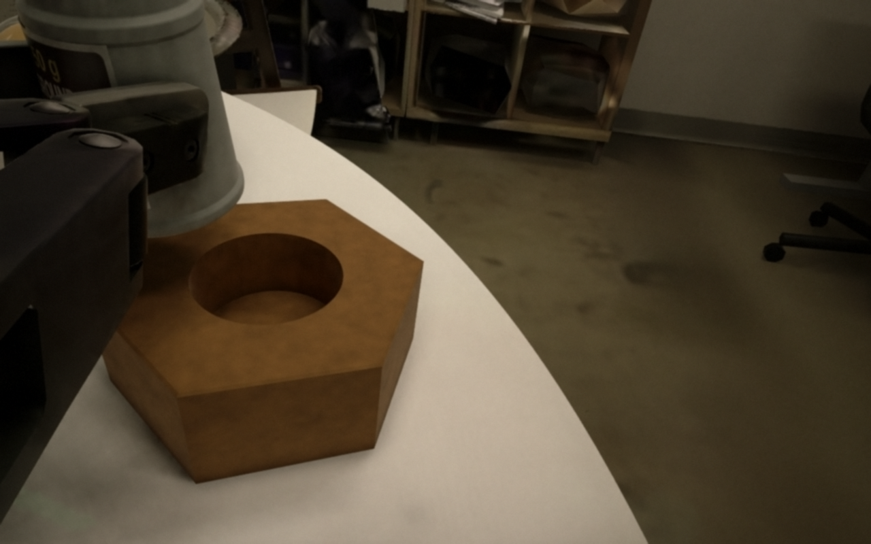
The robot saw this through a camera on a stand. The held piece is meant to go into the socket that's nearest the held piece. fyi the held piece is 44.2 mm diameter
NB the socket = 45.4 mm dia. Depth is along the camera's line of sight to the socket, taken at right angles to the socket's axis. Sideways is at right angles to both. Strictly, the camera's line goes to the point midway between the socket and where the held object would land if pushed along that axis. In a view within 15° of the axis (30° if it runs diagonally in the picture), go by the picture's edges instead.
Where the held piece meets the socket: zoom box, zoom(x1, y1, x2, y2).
zoom(0, 0, 540, 540)
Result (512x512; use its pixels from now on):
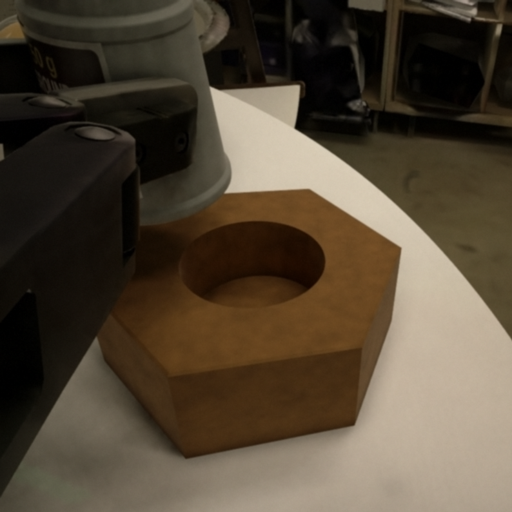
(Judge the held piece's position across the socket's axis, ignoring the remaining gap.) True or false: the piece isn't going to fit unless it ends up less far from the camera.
True
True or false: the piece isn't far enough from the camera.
False
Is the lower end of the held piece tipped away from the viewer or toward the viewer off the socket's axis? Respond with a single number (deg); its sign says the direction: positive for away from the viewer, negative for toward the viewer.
+4
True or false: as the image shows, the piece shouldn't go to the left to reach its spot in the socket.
True
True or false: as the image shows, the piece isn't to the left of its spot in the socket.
False
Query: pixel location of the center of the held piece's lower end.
(155, 180)
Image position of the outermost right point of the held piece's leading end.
(231, 173)
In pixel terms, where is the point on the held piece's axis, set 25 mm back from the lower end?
(135, 103)
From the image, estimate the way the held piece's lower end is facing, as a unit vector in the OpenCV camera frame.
[-0.11, 0.74, 0.67]
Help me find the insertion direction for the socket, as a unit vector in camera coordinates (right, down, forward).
[-0.12, 0.79, 0.60]
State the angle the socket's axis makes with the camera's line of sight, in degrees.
52
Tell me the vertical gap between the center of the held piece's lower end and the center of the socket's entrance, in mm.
24
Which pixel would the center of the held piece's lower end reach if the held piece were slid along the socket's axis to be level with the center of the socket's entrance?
(166, 244)
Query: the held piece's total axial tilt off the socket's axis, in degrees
5
